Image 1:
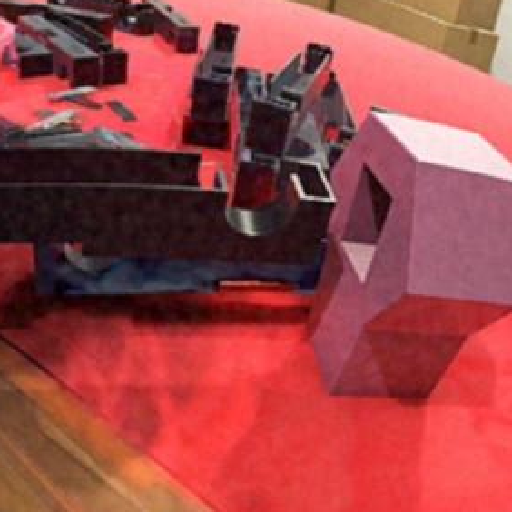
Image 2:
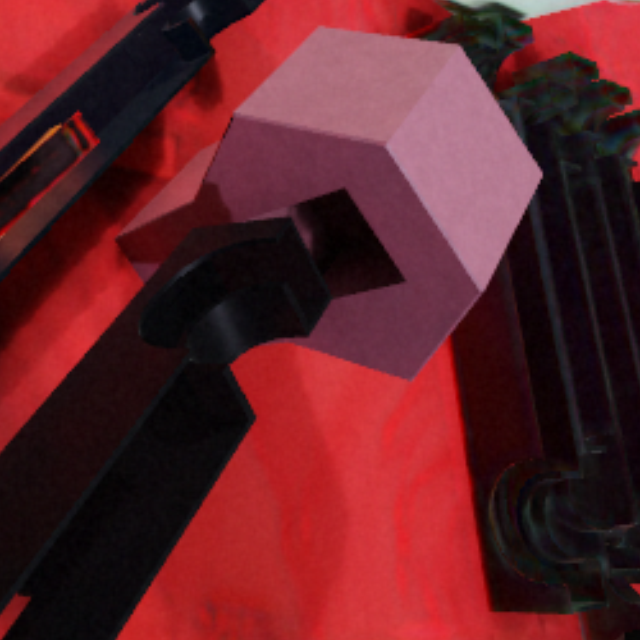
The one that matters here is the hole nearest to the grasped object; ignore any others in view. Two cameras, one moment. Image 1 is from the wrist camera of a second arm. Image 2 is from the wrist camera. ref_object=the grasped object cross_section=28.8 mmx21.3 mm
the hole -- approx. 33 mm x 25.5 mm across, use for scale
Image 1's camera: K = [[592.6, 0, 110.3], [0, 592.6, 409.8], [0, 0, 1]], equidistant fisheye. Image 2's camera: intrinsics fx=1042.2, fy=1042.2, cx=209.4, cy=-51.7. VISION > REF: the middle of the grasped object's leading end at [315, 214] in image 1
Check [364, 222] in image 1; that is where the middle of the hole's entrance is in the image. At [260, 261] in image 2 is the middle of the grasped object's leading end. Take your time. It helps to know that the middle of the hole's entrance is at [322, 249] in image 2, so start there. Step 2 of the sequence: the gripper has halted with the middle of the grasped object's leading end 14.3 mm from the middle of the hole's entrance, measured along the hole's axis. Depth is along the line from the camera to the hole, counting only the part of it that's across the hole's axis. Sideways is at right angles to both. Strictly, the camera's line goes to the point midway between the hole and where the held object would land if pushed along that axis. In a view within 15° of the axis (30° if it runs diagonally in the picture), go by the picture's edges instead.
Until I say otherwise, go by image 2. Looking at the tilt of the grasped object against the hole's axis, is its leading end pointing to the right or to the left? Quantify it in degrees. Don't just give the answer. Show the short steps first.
Leading end at [260, 261]
50 mm back along its center line: [135, 429]
If it were straight, that would be at [131, 426]
The difference has a component of 5.3 px to the right
At about 5.48 px/mm, that's 5.3 / 5.48 = 1.0 mm
Its rear end leans asin(1.0 / 50) = 1° that way, so its leading end points to the left
Answer: left, 1 degree
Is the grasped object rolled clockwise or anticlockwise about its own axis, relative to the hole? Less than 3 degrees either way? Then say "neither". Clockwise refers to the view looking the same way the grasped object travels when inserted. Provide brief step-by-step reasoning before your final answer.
Across its leading end, its midline runs from [239, 222] to [281, 300]
Matched to the hole, that would run from [234, 223] to [287, 300]
So it's rolled about 9° clockwise
Answer: clockwise
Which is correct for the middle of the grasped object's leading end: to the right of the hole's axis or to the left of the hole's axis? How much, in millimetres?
left, 9.3 mm
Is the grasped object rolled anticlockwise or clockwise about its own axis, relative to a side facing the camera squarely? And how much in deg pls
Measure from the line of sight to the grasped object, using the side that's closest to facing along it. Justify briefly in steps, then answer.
Across its leading end, its midline runs from [239, 222] to [281, 300]
Square to the camera, that would run from [223, 231] to [299, 292]
So it's rolled about 34° clockwise
Answer: clockwise, 34 degrees
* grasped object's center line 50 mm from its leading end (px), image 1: [170, 204]
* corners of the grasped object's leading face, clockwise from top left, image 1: [318, 163], [336, 202], [311, 266], [297, 226]
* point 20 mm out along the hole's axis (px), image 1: [309, 215]
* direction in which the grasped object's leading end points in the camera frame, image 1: [1.00, 0.01, 0.05]
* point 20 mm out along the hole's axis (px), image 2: [281, 305]
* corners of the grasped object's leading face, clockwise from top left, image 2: [192, 227], [290, 215], [333, 297], [233, 303]
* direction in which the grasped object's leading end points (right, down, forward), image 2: [0.51, -0.40, 0.76]
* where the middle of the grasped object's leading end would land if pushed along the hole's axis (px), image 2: [290, 224]
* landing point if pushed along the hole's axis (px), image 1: [353, 219]
